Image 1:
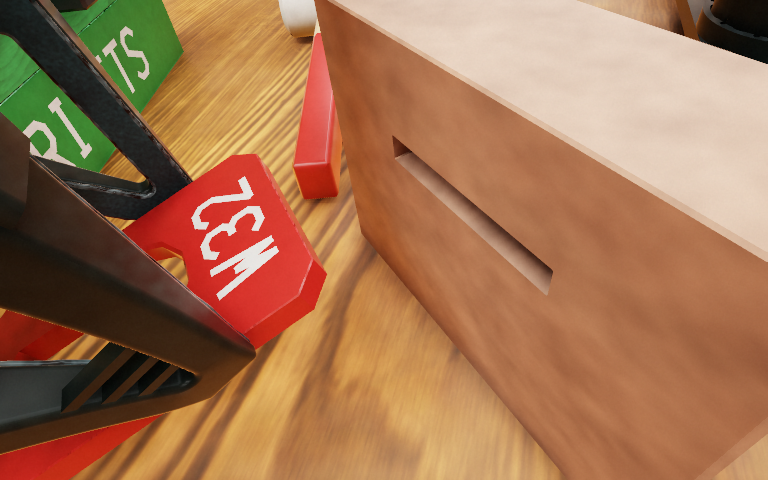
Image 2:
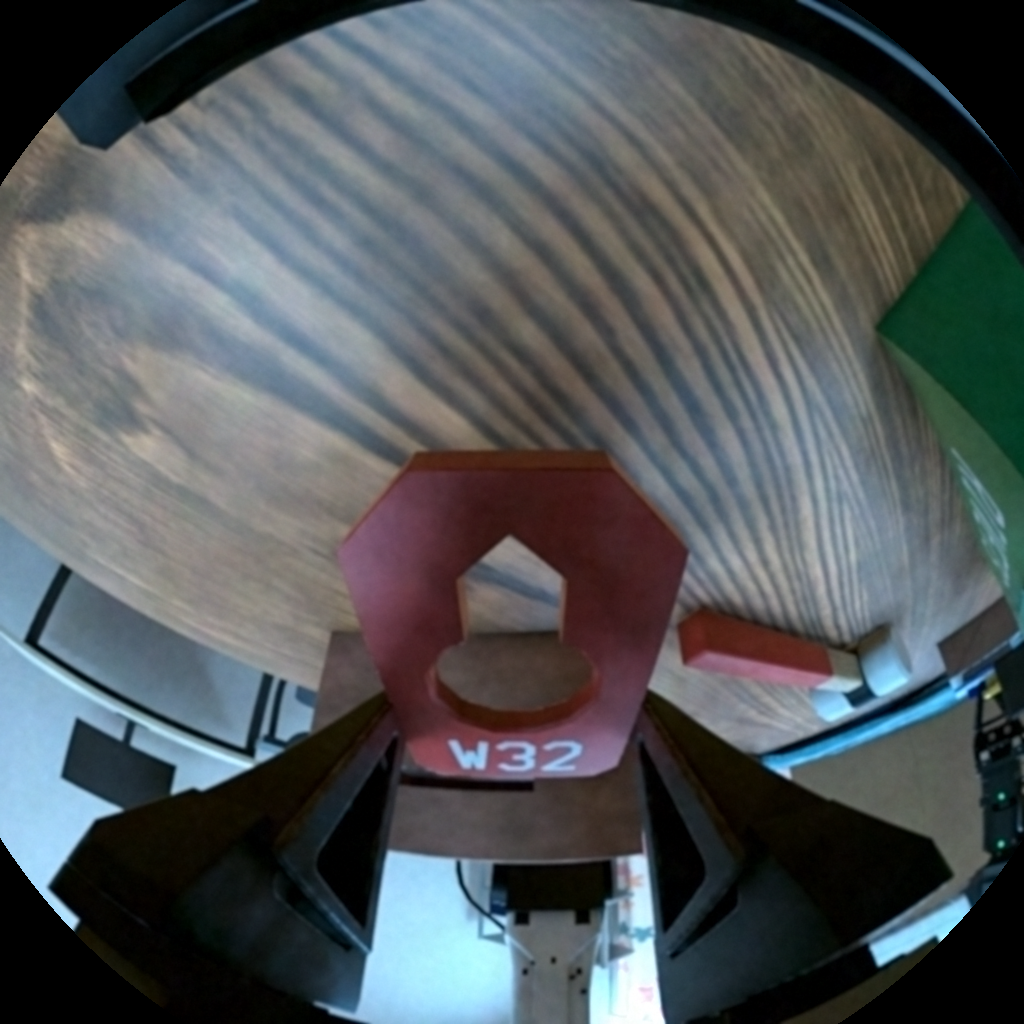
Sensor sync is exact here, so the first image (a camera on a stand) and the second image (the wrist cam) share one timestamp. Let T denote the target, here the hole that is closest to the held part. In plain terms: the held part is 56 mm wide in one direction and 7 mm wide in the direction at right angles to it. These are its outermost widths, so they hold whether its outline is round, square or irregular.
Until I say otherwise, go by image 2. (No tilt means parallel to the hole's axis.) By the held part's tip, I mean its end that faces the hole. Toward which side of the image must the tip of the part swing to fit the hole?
Right
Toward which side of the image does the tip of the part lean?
Left
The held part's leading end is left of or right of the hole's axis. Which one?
Right
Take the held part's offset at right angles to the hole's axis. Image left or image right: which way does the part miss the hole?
Image right
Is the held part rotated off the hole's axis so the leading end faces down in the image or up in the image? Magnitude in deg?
Down, 16.7°
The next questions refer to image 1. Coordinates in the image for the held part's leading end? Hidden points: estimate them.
(288, 207)
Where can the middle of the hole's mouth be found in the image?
(458, 204)
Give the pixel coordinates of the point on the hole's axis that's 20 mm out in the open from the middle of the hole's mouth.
(383, 242)
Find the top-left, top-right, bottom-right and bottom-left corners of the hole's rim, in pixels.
(392, 134), (553, 270), (547, 296), (394, 159)
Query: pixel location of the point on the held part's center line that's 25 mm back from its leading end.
(203, 265)
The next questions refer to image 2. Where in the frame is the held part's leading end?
(516, 766)
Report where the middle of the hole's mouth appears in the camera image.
(455, 780)
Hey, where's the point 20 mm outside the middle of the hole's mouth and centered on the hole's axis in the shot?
(442, 773)
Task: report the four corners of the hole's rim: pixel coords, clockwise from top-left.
(384, 764), (533, 771), (534, 791), (382, 783)
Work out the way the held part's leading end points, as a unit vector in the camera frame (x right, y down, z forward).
[0.02, 0.86, 0.51]
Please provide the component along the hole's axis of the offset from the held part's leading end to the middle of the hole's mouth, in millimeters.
32.5 mm
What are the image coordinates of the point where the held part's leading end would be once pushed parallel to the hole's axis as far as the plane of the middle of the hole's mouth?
(524, 778)
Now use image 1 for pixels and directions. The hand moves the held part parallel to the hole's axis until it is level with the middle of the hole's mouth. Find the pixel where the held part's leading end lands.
(400, 156)
